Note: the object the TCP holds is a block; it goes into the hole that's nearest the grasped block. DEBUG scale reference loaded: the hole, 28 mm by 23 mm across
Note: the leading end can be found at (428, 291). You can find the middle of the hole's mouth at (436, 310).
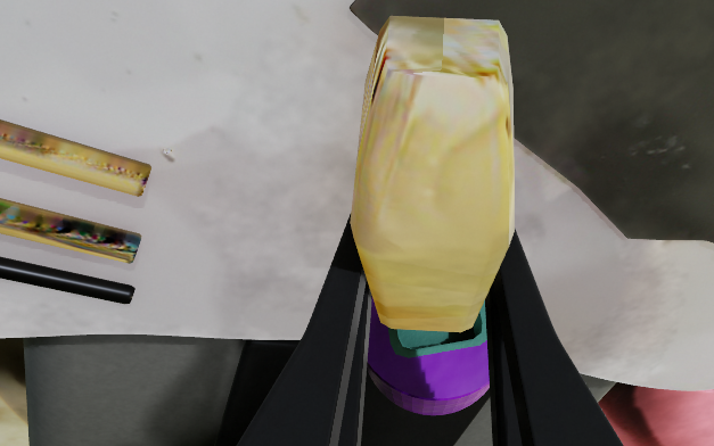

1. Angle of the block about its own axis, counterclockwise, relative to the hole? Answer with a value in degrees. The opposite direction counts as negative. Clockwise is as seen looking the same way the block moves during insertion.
-13
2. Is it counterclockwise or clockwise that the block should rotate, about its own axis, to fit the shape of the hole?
Counterclockwise
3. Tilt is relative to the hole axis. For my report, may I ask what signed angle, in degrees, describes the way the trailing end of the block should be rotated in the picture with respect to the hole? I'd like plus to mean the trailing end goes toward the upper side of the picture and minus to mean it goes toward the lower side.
+3°
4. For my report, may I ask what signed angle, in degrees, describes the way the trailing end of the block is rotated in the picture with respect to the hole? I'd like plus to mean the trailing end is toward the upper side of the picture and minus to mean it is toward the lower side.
-3°
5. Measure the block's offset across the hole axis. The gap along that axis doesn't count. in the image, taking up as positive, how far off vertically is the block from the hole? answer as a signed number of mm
-3.2 mm
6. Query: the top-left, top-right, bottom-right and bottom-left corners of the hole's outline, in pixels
(389, 284), (470, 270), (485, 337), (400, 352)
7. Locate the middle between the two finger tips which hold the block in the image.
(429, 215)
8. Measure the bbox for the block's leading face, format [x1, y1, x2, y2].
[376, 251, 476, 333]
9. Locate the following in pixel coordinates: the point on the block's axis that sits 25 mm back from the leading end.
(429, 267)
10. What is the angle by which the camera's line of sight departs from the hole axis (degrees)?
15
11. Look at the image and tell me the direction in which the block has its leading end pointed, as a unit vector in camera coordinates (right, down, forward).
[0.00, 0.40, 0.92]
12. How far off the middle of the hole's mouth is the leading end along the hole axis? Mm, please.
Hard to tell from nearly end-on: probably 29 to 50 mm. A look from the side would settle it.
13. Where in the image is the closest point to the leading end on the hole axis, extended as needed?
(440, 280)
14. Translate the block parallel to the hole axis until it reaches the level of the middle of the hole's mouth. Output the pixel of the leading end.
(426, 319)
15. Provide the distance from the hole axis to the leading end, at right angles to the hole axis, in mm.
4.7
